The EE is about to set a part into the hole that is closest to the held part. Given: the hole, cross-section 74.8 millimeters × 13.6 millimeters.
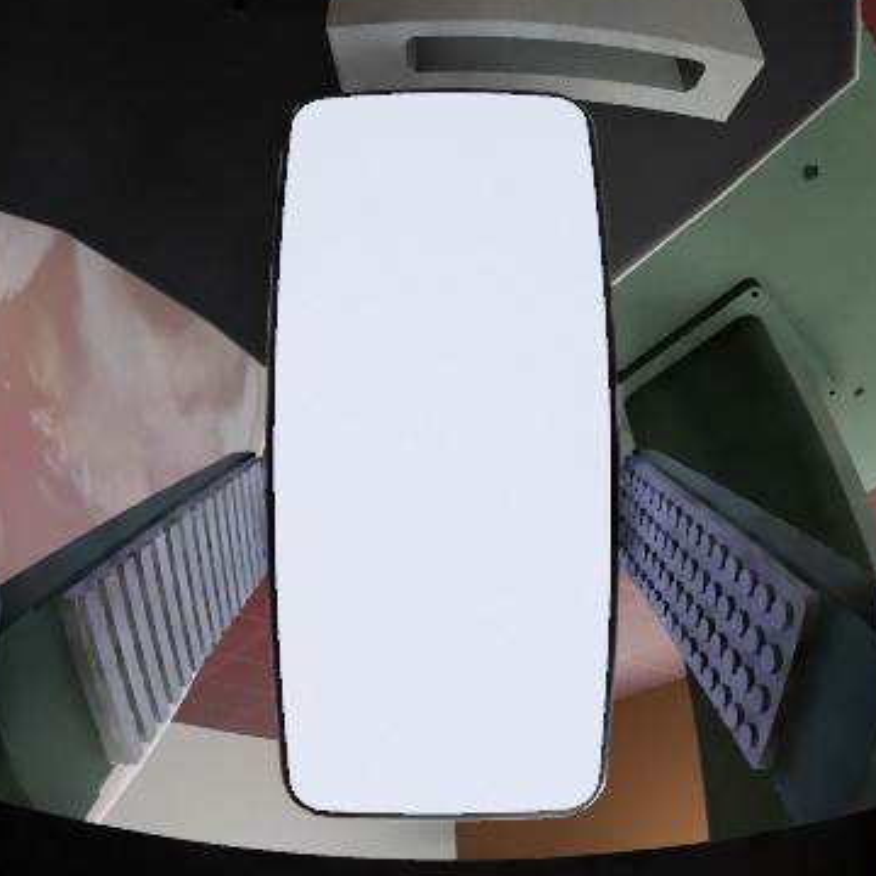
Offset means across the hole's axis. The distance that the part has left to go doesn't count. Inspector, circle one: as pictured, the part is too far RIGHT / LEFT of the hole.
Left
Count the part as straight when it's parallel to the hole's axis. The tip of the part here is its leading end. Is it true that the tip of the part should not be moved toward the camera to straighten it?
Yes
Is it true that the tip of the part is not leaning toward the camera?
No
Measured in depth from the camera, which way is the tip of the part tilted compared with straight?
Toward the camera
